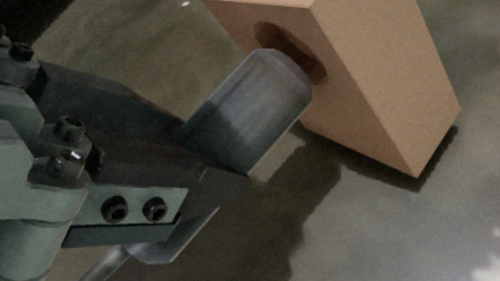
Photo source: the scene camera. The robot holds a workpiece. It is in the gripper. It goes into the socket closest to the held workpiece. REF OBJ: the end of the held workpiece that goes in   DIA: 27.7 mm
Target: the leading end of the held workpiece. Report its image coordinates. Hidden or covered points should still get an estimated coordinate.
(290, 68)
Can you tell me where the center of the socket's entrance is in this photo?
(289, 54)
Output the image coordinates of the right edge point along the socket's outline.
(325, 84)
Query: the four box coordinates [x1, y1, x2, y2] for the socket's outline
[253, 21, 328, 85]
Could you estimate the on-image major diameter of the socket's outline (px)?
92 px
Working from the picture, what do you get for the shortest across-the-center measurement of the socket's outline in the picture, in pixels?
33 px
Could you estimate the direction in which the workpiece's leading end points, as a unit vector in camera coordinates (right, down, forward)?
[0.68, -0.71, 0.17]
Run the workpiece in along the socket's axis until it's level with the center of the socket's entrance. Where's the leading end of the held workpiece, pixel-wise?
(294, 63)
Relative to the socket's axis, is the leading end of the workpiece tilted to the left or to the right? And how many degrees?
right, 4 degrees
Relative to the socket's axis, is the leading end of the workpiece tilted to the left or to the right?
right
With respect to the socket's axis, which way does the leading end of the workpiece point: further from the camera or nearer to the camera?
nearer
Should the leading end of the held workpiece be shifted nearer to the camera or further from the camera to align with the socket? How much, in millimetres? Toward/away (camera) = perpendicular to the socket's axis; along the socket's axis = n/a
nearer, 3.6 mm
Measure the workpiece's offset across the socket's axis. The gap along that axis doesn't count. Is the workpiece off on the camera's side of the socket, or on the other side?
the other side
